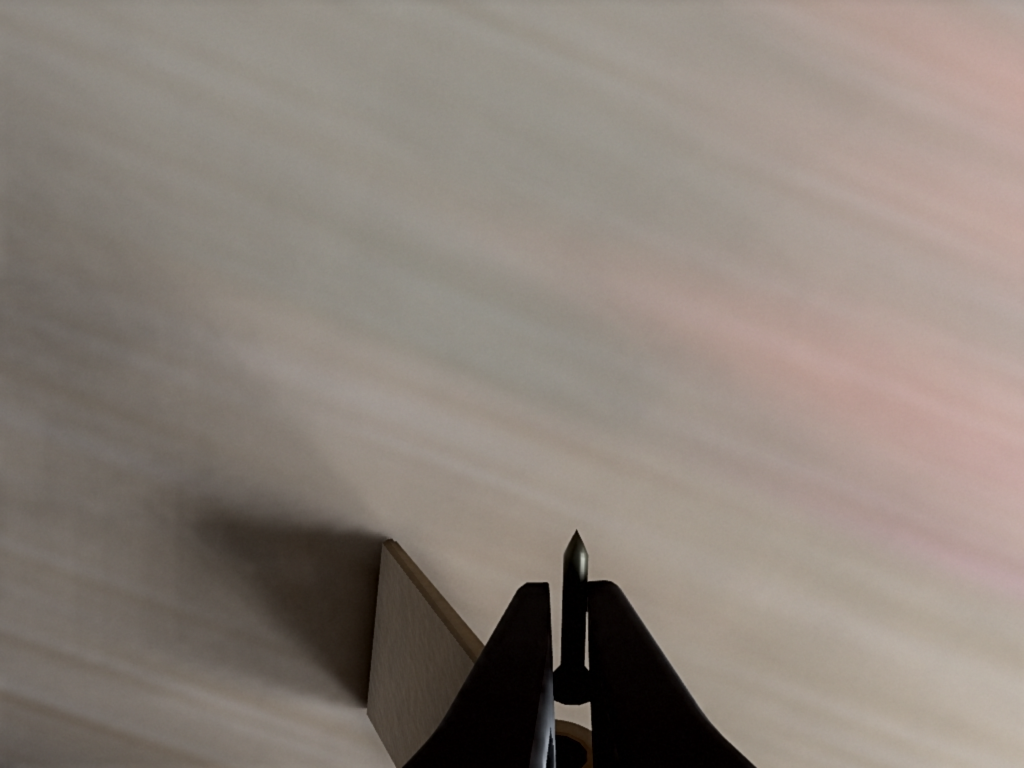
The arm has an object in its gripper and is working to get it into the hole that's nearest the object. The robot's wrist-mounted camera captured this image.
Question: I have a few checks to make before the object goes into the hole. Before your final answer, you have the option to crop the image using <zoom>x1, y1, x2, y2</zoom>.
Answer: <zoom>420, 378, 810, 768</zoom>
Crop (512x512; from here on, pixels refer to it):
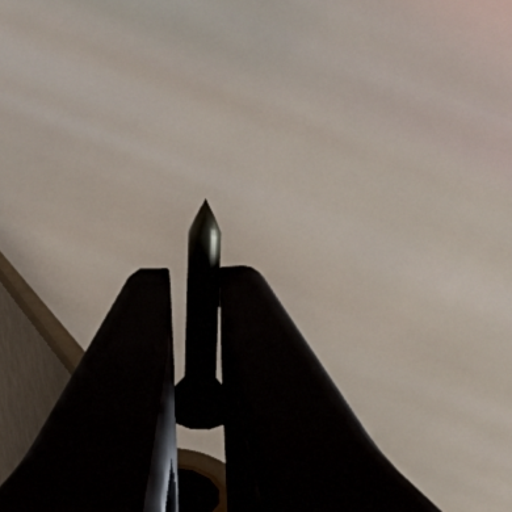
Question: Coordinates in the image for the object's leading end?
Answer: [199, 408]
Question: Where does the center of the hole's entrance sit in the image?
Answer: [184, 492]
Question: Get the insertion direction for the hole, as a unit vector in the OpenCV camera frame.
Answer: [-0.12, 0.95, 0.30]
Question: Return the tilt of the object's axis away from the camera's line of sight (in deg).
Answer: 55 degrees
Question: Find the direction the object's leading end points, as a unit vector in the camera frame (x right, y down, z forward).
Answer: [-0.01, 0.95, 0.30]
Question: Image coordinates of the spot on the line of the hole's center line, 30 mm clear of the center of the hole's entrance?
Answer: [233, 190]
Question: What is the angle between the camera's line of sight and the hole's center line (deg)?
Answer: 53 degrees
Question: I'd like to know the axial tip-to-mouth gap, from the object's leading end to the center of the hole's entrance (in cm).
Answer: 1.00 cm
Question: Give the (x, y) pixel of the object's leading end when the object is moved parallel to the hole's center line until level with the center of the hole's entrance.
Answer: [183, 504]
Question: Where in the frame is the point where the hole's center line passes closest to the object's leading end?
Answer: [199, 397]
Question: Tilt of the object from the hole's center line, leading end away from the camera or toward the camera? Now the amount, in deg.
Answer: away, 1 degree
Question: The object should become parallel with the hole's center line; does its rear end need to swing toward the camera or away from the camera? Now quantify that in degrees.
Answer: away, 1 degree
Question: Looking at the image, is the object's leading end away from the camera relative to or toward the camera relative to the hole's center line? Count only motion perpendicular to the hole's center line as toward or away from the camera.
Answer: toward
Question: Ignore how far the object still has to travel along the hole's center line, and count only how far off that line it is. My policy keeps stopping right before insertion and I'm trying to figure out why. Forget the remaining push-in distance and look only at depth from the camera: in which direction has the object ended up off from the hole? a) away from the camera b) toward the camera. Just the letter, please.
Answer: b
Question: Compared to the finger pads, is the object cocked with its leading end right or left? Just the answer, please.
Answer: left
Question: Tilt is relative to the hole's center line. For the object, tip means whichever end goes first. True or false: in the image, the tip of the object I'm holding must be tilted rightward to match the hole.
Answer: False
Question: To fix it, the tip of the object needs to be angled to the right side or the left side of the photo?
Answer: It needs to be angled to the left side.
